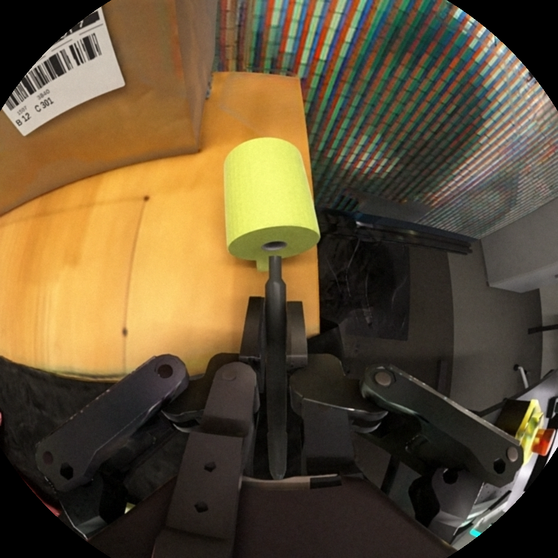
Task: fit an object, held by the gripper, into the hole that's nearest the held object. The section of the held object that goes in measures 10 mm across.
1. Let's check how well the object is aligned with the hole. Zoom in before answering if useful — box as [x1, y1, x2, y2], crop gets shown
[230, 220, 340, 330]
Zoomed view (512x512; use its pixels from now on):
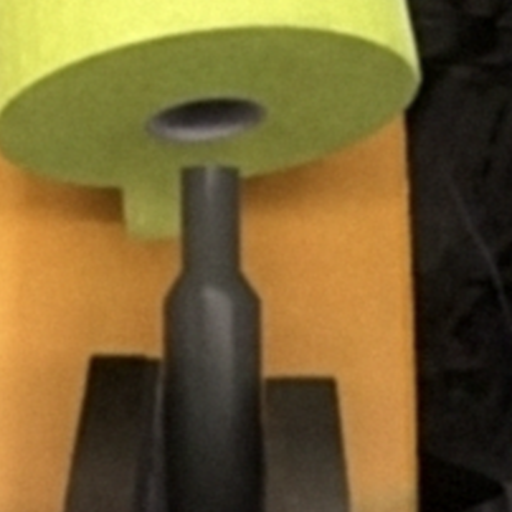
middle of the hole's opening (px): (206, 120)
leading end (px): (209, 168)
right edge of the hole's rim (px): (262, 113)
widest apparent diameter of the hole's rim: 114 px
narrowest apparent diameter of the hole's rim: 39 px
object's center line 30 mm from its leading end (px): (212, 471)
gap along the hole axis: 5.3 mm
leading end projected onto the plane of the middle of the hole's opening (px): (203, 119)
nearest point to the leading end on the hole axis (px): (212, 170)
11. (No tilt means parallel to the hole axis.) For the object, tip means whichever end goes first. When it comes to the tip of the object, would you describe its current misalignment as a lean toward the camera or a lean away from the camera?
Toward
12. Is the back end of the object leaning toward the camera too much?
No
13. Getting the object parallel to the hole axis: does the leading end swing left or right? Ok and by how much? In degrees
left, 7°
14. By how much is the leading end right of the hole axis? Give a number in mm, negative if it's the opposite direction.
-0.3
